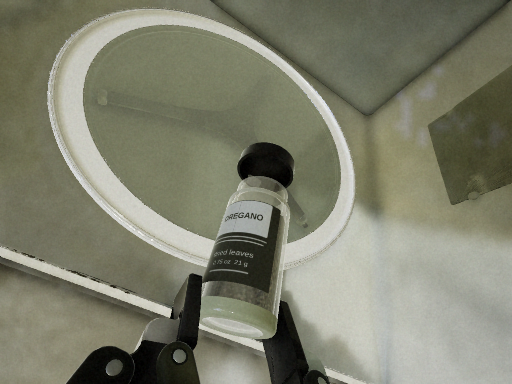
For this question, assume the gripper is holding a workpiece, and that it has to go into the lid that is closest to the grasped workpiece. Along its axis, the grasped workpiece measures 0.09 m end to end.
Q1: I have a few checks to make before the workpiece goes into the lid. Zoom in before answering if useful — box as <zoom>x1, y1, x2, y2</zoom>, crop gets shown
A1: <zoom>140, 114, 410, 384</zoom>
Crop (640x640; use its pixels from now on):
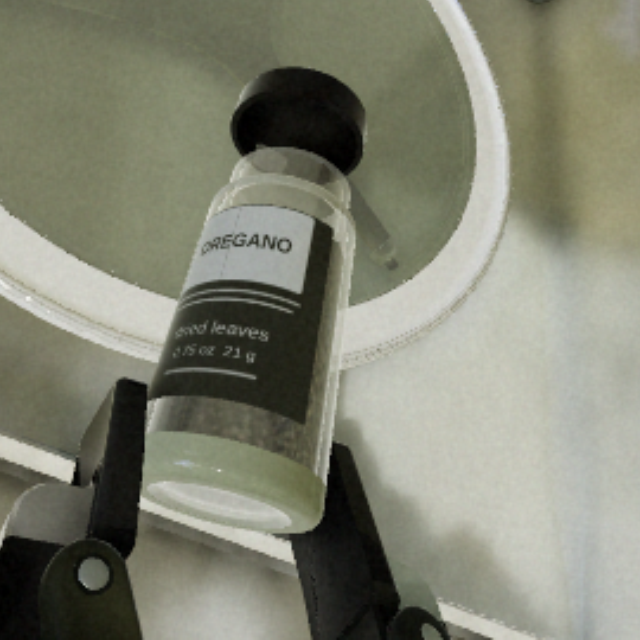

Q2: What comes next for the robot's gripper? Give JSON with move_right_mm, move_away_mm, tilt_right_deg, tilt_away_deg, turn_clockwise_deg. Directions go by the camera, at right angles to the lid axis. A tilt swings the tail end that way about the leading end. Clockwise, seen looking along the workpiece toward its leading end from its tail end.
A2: {"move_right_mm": -2.2, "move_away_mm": -2.1, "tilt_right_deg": -1, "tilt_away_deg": 2, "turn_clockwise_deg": 0}

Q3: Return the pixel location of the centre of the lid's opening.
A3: (295, 142)

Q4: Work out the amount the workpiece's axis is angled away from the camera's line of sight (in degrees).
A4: 50°

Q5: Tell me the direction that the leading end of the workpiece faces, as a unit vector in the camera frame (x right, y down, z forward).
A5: [0.19, -0.74, 0.64]

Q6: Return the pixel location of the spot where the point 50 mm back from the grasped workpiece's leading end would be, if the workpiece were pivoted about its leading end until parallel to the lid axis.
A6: (251, 337)

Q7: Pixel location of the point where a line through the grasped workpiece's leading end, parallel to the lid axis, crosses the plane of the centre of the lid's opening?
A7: (301, 148)
